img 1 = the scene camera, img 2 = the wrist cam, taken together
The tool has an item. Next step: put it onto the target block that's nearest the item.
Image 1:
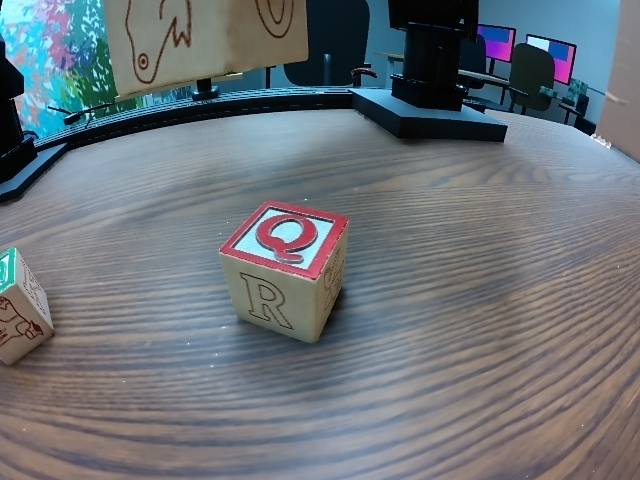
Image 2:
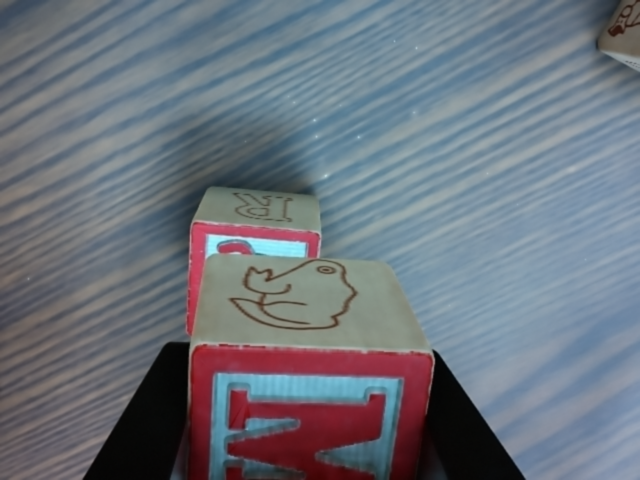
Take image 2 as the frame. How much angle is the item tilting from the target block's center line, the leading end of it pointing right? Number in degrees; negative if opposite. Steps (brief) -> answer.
Leading end at (292, 339)
20 mm back along its center line: (300, 407)
If it were straight, that would be at (291, 407)
The difference has a component of 9.3 px right
At about 7.16 px/mm, that's 9.3 / 7.16 = 1.3 mm
Its back end leans asin(1.3 / 20) = 4° that way, so its leading end points left
Final answer: -4
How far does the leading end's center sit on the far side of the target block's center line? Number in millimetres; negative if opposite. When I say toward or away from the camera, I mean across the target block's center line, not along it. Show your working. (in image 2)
Image 2: leading end at (292, 339), target block at (252, 286)
Image 1: leading end at (215, 72), target block at (286, 232)
Let g be the gap along the axis, d the offset away from image 2's camera, and s the offset to the right in image 2
s ≈ 8.9 mm
In image 2 it looks 7.7 mm out along the axis: 0.41 g + 0.91 d - 0.06 s = 7.7
In image 1 it looks 33.4 mm out along the axis: 0.8 g + 0.53 d + 0.28 s = 33.4
Solving: g = 46.5 mm, d = -11.9 mm
Final answer: -11.9
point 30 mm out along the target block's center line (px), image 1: (282, 132)
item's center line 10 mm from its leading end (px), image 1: (210, 26)
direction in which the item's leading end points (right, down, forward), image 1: [0.04, 0.80, 0.60]
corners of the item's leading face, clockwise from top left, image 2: (205, 250), (392, 260), (370, 418), (199, 414)
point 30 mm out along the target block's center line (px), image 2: (241, 348)
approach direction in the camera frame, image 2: [-0.03, -0.34, 0.94]
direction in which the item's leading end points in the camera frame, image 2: [-0.09, -0.34, 0.93]
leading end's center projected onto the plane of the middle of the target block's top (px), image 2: (294, 243)
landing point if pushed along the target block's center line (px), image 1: (239, 248)
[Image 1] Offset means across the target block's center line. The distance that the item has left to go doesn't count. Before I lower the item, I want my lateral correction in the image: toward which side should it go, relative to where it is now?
The right.
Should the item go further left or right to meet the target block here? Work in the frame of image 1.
right
